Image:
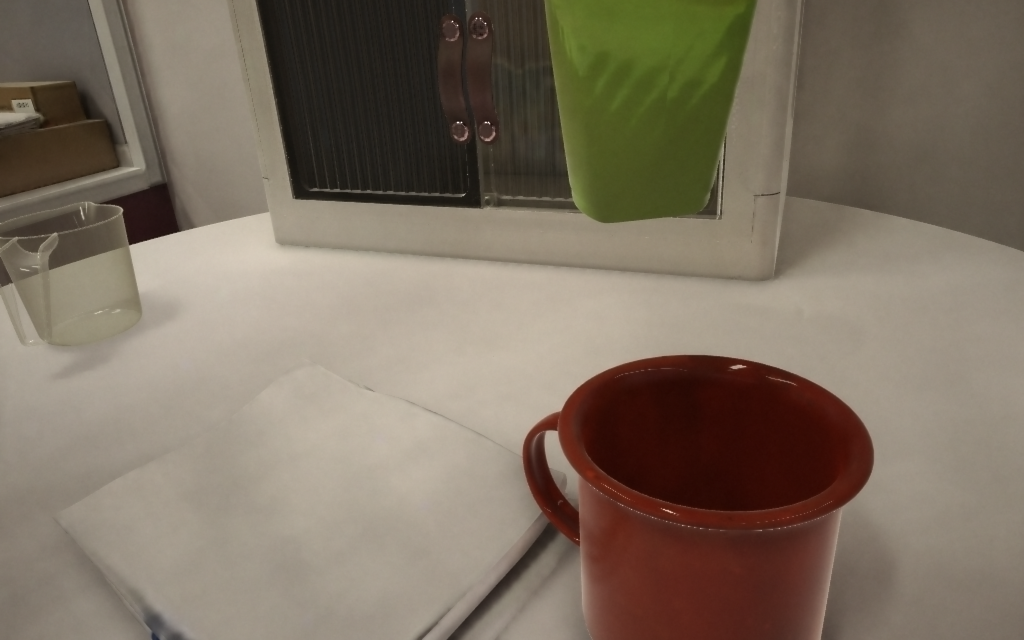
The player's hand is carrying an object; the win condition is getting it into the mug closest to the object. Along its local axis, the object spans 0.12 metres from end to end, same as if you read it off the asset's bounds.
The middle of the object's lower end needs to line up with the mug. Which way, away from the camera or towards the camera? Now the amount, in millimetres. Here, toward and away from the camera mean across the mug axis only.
Away, 17.6 mm
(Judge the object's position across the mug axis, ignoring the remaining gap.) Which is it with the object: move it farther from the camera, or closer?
Move it farther from the camera, 17.6 mm.
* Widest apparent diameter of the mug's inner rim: 287 px
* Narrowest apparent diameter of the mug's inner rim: 148 px
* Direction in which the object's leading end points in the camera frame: [0.07, 0.77, 0.64]
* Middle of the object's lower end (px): [639, 195]
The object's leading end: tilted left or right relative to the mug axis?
Left
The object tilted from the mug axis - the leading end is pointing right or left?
Left
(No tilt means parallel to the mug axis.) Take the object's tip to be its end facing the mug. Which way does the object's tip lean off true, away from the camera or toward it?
Away
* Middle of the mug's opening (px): [707, 420]
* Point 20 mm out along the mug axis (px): [711, 362]
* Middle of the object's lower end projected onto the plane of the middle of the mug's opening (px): [636, 448]
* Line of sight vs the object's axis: 60 degrees
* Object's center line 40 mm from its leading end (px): [648, 28]
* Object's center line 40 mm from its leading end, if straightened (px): [641, 19]
